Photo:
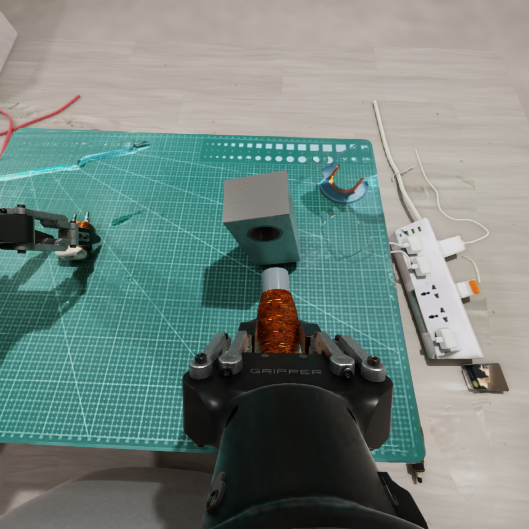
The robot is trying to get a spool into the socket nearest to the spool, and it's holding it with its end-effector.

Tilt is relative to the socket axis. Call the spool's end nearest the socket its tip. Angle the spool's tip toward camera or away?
toward
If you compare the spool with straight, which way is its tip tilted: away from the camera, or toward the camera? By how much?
Away from the camera, 9 degrees
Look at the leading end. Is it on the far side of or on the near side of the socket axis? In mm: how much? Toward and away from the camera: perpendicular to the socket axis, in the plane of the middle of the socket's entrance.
far side, 10 mm
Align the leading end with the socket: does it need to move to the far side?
no
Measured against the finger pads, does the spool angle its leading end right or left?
left
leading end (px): (275, 273)
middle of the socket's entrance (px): (265, 234)
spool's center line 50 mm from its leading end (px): (277, 325)
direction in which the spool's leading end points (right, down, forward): [-0.02, -0.87, 0.48]
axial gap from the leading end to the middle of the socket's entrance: 37 mm
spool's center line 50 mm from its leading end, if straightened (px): (277, 326)
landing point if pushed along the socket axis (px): (273, 238)
